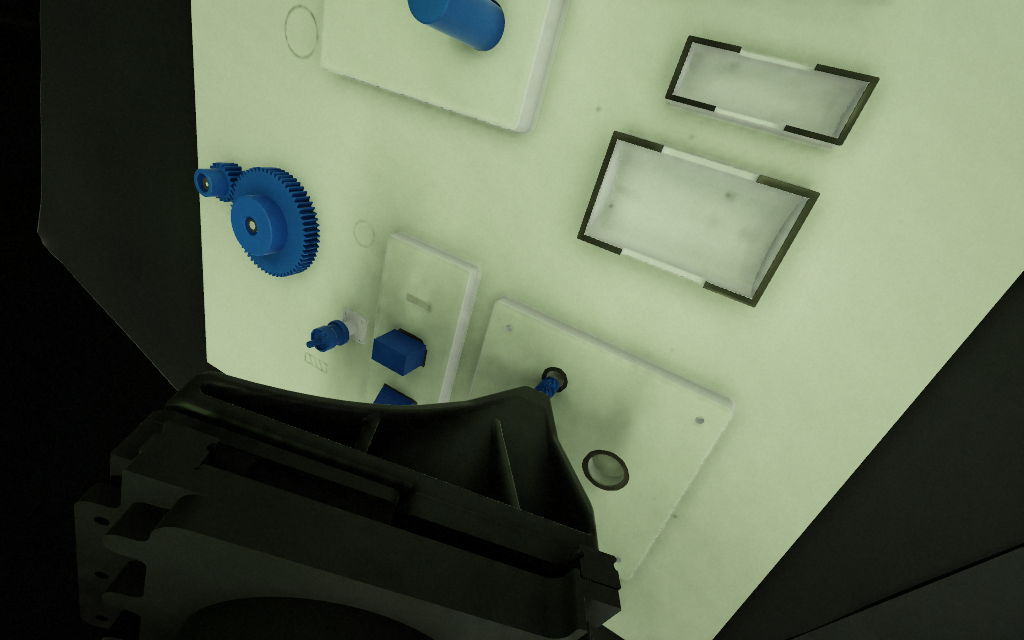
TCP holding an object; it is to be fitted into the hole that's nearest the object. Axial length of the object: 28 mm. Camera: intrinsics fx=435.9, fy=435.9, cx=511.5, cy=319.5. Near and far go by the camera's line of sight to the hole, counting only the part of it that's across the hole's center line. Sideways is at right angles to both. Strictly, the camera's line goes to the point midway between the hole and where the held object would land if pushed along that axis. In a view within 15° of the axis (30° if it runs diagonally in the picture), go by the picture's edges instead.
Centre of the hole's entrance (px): [554, 379]
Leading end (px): [550, 384]
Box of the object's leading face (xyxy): [542, 376, 559, 392]
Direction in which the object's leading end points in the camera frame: [0.45, -0.29, 0.85]
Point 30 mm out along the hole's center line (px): [528, 410]
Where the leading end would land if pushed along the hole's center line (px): [551, 383]
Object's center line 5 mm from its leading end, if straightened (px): [546, 389]
